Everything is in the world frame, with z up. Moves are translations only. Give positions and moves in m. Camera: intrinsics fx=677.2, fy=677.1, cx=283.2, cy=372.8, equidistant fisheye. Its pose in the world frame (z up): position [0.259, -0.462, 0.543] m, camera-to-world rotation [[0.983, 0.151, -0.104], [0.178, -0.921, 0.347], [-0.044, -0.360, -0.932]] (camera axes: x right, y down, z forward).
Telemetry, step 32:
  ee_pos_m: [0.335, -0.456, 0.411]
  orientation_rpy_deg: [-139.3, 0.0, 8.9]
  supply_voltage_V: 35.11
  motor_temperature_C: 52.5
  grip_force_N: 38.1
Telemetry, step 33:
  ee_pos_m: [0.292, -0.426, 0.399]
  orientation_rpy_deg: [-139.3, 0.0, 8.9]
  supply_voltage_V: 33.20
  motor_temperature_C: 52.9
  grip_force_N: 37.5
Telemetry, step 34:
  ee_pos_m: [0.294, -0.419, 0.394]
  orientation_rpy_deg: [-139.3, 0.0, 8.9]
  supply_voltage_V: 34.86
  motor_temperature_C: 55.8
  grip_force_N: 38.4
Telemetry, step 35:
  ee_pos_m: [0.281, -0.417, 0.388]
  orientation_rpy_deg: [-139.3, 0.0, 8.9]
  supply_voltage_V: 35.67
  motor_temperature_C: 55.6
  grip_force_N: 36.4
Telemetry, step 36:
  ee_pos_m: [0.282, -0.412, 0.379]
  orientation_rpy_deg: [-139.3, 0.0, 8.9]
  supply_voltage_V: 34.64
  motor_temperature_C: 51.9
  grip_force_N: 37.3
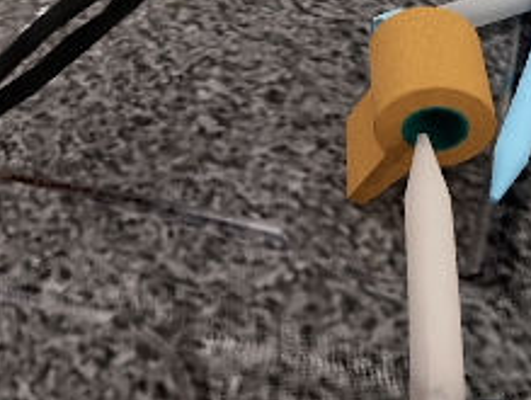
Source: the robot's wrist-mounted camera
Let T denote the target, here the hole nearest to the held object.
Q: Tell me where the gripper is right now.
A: [0.282, -0.412, 0.379]

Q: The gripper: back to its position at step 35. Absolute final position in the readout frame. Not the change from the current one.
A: [0.281, -0.417, 0.388]

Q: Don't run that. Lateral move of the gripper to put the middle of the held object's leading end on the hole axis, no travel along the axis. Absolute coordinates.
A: [0.286, -0.411, 0.380]
